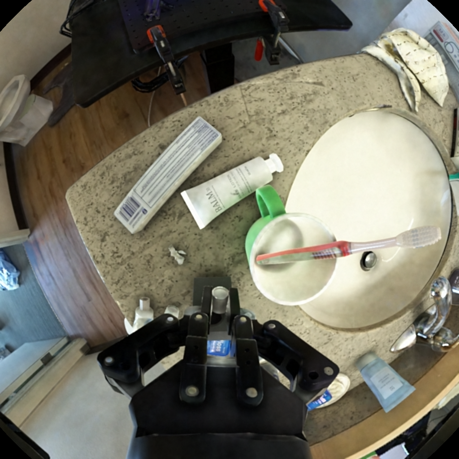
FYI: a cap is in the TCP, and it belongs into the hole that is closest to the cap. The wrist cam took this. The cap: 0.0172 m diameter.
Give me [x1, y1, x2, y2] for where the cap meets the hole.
[150, 250, 250, 350]
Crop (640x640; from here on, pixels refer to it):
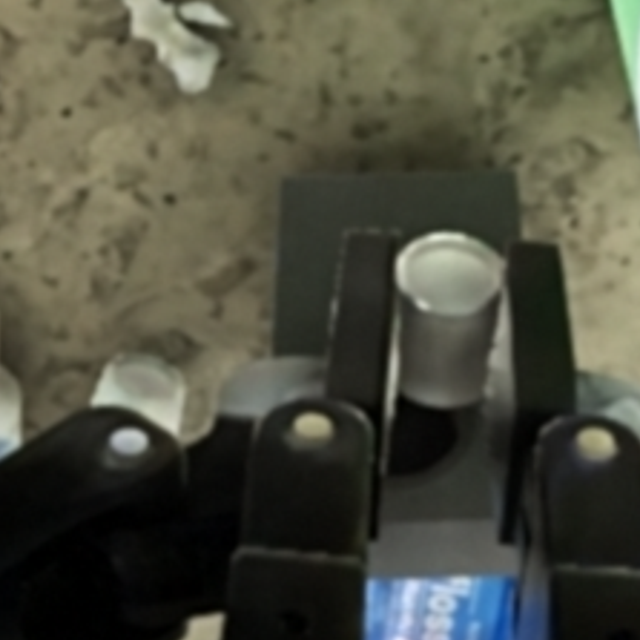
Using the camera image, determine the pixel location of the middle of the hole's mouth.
(393, 416)
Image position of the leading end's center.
(443, 360)
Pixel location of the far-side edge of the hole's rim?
(391, 359)
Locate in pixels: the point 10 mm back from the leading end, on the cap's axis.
(447, 312)
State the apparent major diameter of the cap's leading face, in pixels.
128 px
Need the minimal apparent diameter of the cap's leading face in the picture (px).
96 px
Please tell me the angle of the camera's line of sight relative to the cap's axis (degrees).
39 degrees
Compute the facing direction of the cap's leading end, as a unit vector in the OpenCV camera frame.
[-0.09, 0.87, 0.49]
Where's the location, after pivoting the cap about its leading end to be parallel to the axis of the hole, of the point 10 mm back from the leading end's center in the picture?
(443, 321)
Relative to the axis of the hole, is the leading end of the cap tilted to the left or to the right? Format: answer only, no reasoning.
left
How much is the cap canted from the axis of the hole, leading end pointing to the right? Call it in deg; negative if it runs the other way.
-4
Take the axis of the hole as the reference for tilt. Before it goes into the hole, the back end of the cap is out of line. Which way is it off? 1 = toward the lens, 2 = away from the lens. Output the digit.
2
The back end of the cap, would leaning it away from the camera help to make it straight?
No
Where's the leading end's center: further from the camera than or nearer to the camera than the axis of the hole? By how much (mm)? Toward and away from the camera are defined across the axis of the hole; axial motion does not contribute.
nearer, 1 mm
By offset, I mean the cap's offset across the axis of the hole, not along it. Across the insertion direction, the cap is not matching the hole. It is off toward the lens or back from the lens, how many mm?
Toward the lens, 1 mm.
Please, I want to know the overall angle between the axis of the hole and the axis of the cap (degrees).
9 degrees
